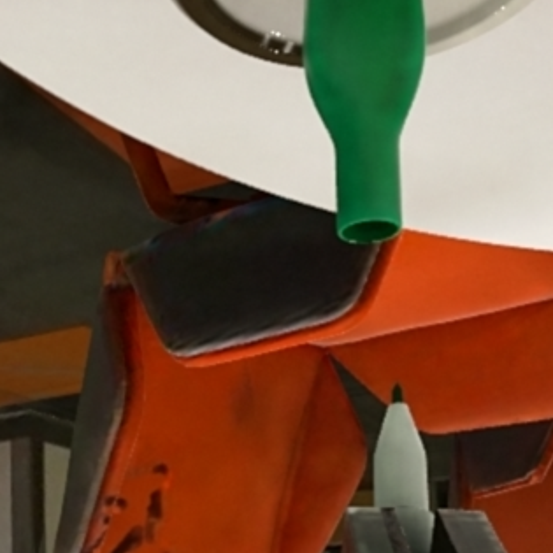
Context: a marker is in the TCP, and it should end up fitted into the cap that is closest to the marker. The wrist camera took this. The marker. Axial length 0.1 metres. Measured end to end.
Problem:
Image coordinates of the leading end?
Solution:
(396, 380)
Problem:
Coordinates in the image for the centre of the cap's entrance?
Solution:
(369, 231)
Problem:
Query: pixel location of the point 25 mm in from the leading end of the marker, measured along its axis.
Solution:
(401, 518)
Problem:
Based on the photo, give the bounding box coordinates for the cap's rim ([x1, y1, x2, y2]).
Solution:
[341, 220, 398, 242]
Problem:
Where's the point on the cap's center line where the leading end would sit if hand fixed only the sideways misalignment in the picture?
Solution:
(374, 373)
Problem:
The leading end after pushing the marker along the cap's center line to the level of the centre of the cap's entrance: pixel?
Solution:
(391, 241)
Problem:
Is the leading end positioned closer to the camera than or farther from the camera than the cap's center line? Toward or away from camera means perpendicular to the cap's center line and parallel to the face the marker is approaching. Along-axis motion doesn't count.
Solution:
farther
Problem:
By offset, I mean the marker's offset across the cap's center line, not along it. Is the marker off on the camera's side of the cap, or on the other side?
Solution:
the other side
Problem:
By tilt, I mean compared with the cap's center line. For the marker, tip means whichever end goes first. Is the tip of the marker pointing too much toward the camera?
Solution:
No
